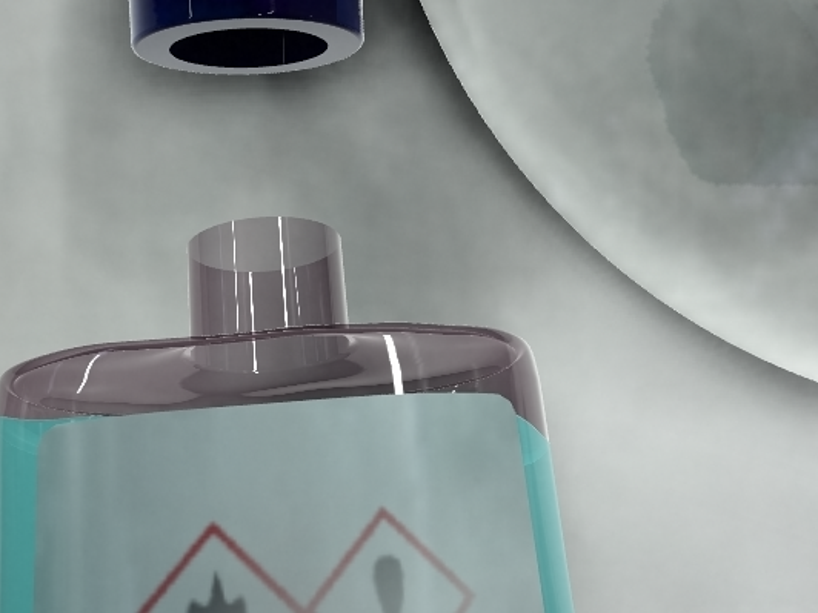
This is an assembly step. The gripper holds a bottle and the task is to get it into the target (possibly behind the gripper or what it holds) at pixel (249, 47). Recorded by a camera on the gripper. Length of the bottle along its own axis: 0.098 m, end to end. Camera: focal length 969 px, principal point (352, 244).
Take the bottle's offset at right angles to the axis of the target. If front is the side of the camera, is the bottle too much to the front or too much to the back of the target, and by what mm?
Too much to the back, 2.6 mm.
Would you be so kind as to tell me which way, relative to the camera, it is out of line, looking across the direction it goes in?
Away from the camera
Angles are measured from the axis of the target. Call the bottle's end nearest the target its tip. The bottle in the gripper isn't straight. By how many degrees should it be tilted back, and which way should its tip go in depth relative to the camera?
17°, tip toward the camera
